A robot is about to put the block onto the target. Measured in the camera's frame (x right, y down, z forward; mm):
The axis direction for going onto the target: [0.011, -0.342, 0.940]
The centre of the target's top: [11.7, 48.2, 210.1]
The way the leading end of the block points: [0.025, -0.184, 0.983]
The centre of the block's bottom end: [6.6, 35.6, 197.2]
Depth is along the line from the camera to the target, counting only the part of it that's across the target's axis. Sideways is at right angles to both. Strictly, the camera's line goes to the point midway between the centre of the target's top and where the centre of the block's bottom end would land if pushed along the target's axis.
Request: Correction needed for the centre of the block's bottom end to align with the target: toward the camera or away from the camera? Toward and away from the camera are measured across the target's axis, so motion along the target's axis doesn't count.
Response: away
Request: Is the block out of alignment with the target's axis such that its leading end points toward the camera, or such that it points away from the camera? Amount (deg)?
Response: away, 9 deg
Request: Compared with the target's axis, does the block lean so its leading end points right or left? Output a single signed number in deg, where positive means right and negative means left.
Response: 0
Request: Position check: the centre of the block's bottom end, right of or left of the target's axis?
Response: left
